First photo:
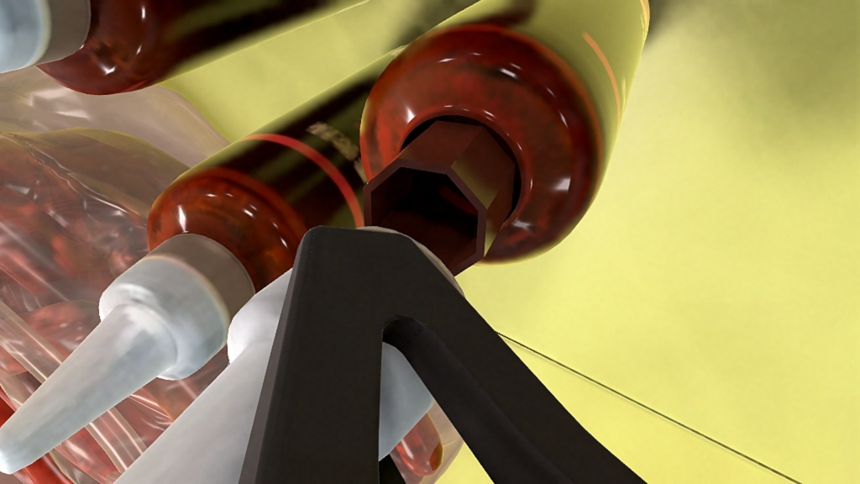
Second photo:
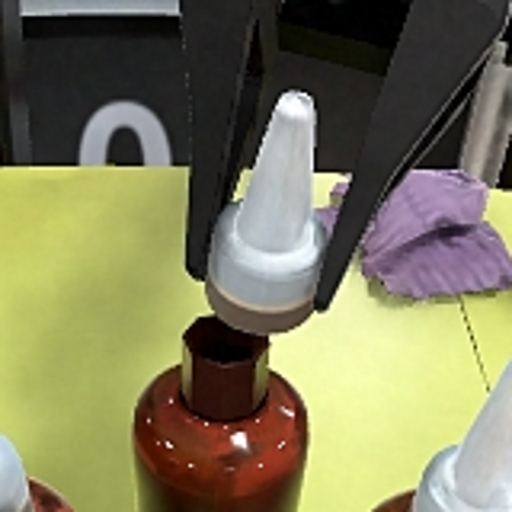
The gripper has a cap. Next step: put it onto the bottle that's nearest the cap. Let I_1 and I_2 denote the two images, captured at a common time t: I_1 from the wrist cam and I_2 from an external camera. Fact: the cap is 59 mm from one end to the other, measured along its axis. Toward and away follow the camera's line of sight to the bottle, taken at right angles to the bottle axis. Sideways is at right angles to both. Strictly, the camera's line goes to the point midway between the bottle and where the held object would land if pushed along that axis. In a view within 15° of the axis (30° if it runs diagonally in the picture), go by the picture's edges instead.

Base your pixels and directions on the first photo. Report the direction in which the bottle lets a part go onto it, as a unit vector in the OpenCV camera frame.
[0.34, -0.47, 0.81]
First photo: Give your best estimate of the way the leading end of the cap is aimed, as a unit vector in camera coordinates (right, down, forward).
[0.51, -0.41, 0.76]
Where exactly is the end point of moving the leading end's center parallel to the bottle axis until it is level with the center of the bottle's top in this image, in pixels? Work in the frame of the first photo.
[423, 266]
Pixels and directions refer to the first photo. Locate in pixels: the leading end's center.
[394, 309]
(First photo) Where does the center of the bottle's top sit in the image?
[422, 222]
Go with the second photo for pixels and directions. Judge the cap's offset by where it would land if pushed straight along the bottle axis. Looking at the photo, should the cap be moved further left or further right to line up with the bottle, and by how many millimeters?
Further left, 7.7 mm
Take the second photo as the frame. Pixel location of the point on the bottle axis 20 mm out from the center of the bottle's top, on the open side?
[230, 275]
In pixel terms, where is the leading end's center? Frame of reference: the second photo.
[261, 292]
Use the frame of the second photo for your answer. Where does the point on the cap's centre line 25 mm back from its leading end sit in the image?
[274, 218]
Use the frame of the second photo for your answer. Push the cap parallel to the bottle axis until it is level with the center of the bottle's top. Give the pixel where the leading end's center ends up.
[257, 332]
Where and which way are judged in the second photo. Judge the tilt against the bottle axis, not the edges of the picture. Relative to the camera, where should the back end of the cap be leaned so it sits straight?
Away from the camera
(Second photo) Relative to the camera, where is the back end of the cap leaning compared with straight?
Toward the camera
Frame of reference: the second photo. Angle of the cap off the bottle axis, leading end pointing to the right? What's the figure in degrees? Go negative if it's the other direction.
-3
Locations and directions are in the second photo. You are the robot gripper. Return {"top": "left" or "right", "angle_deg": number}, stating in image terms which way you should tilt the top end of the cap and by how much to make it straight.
{"top": "left", "angle_deg": 3}
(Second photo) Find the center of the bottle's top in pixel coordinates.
[226, 339]
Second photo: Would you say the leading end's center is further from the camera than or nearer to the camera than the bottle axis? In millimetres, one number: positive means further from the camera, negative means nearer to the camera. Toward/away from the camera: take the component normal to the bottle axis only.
3.4
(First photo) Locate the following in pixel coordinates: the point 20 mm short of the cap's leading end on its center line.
[308, 385]
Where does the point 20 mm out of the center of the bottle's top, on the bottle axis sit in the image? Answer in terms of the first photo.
[371, 287]
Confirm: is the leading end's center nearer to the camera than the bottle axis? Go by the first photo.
no
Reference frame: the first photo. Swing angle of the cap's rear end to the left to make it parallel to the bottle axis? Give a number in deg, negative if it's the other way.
-10
